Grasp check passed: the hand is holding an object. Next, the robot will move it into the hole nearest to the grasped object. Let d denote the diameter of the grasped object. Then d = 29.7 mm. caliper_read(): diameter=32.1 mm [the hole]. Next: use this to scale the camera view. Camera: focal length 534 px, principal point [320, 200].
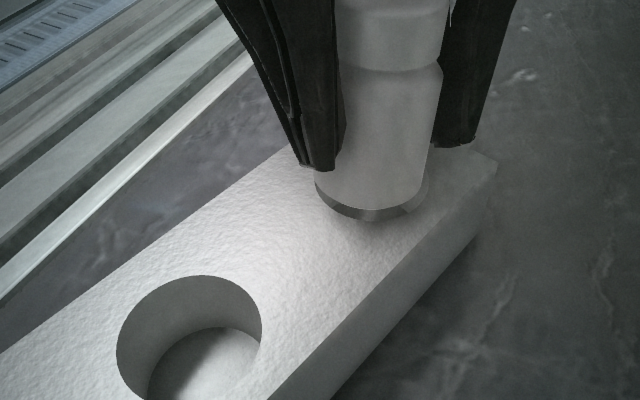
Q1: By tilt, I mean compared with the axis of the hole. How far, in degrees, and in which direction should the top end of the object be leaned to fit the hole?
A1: 3° to the left

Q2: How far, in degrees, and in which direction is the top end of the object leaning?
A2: 3° to the right

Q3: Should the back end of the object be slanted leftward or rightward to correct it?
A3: It should be slanted leftward.

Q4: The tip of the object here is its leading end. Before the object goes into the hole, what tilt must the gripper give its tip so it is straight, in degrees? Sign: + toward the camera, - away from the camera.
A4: -8°

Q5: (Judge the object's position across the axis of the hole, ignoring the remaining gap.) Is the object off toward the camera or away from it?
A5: toward

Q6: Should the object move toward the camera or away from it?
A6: away

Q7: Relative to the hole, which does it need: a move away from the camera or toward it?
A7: away

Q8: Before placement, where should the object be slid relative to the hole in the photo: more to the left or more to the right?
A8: It should be slid more to the right.

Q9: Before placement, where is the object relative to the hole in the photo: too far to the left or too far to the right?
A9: It's too far to the left.
